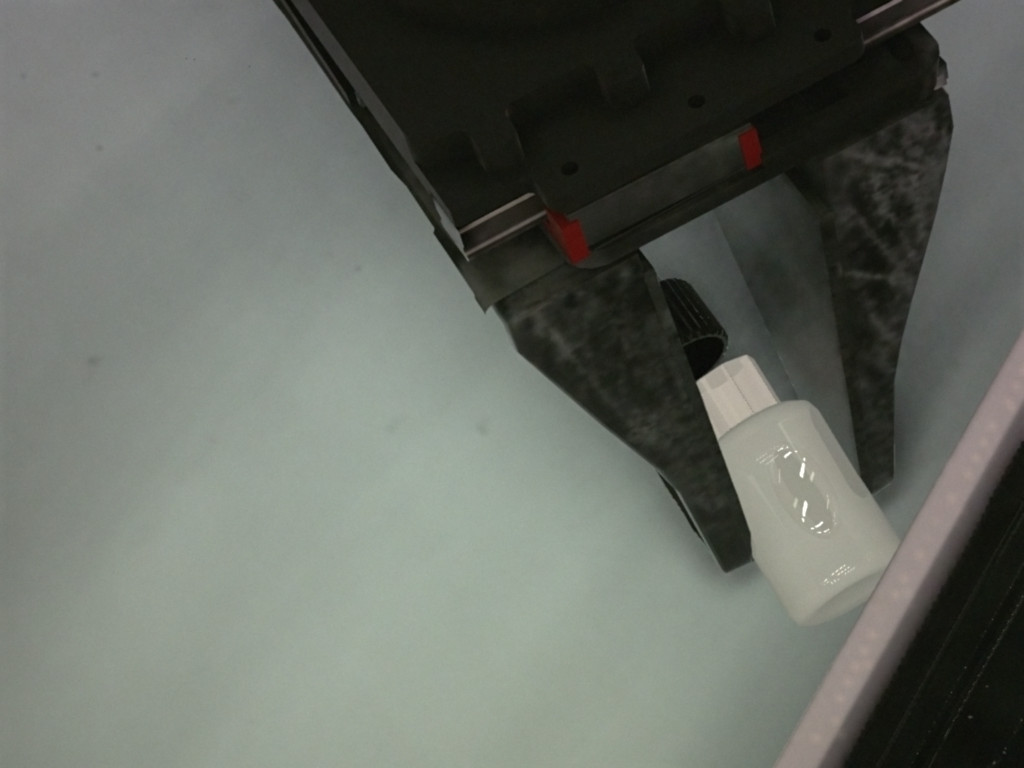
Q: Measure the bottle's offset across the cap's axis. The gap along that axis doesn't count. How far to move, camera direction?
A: 7.9 mm away from the camera.

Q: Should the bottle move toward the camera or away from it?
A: away

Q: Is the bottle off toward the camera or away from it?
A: toward

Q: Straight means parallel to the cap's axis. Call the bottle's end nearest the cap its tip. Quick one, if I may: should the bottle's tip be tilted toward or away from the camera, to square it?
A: Away

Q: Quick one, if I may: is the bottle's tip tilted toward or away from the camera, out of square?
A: Toward

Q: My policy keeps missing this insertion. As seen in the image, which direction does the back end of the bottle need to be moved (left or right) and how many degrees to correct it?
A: Right, 2.9 degrees

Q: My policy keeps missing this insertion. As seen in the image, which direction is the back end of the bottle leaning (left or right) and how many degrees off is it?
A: Left, 2.9 degrees

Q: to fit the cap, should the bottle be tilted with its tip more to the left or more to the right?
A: left

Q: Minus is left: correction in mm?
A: -3.2 mm
